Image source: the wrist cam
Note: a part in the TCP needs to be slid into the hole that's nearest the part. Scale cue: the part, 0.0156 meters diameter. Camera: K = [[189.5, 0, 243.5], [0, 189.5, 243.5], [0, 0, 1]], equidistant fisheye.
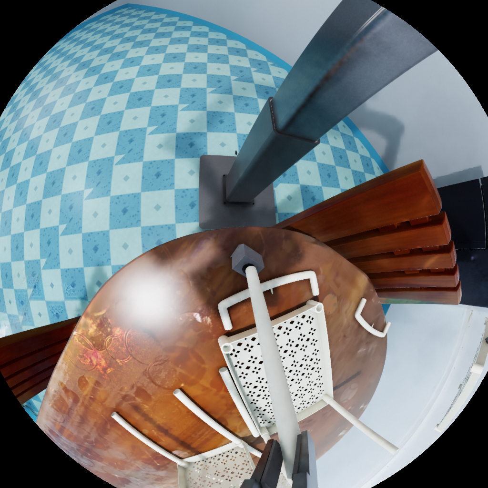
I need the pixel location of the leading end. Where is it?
(250, 270)

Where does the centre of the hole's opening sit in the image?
(248, 268)

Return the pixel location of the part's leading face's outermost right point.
(256, 269)

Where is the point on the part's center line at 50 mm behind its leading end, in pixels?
(256, 294)

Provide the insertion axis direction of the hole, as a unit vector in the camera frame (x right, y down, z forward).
[-0.06, -0.48, 0.87]

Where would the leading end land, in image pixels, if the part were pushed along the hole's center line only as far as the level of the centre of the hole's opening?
(250, 268)

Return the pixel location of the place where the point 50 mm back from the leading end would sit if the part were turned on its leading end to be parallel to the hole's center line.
(254, 294)

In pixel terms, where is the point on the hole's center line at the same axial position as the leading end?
(249, 270)

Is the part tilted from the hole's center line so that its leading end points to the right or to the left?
left

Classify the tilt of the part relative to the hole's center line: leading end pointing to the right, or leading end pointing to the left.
left

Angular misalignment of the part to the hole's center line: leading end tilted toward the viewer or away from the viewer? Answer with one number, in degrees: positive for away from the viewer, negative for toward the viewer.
+1
